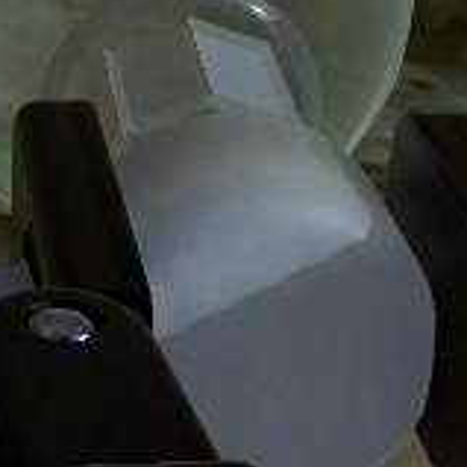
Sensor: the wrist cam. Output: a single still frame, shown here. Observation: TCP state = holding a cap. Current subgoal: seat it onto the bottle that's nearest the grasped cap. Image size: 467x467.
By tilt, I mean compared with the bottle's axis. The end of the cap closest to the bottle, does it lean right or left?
It leans left.
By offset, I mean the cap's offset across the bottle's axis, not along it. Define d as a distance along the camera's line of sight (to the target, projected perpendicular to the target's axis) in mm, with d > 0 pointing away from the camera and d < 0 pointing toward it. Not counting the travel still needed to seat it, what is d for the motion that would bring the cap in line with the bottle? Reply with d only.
2
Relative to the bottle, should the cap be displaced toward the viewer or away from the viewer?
Away from the viewer
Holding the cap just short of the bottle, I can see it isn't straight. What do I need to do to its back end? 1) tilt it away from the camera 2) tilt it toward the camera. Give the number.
1
